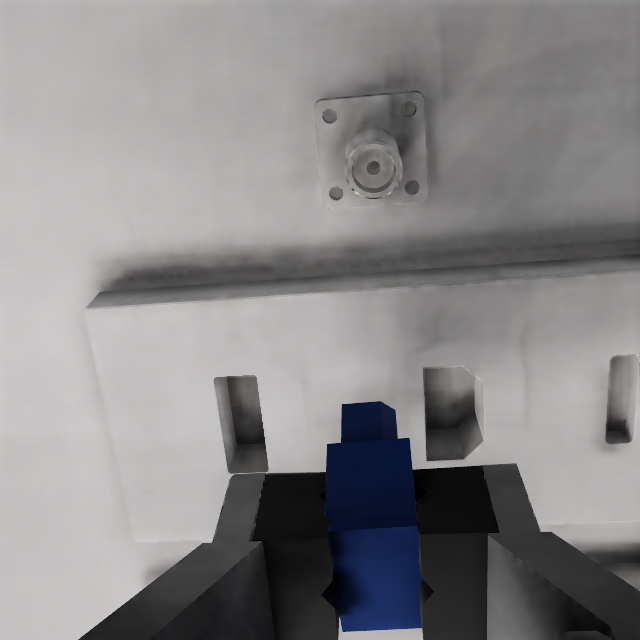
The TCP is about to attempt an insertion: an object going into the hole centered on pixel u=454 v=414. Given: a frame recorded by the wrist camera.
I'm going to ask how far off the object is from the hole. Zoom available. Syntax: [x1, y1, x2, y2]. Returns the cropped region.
[210, 220, 590, 600]
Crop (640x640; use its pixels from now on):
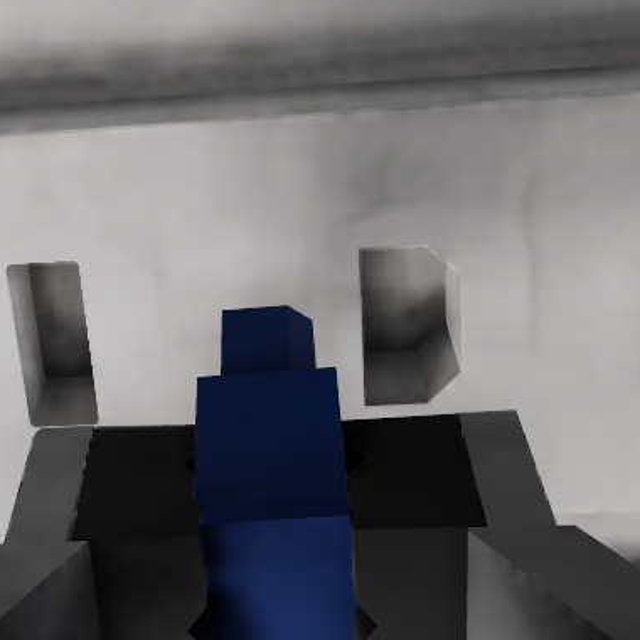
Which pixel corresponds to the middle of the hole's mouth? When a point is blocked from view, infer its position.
(411, 327)
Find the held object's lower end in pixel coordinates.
(274, 373)
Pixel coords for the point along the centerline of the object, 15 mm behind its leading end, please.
(278, 494)
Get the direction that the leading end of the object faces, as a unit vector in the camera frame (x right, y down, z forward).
[0.03, -0.56, 0.83]
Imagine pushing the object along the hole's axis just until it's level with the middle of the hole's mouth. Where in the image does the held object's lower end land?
(271, 313)
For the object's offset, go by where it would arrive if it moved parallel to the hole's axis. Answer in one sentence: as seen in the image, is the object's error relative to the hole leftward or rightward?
Its error is leftward.
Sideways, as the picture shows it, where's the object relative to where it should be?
Too far left
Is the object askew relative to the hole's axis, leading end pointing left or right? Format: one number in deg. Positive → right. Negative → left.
1
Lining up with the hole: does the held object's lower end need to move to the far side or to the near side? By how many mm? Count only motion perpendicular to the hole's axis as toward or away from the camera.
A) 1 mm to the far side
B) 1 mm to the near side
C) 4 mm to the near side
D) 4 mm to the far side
D
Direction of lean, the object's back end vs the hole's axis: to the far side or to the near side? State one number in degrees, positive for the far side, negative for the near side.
12
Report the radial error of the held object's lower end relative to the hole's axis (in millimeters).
14
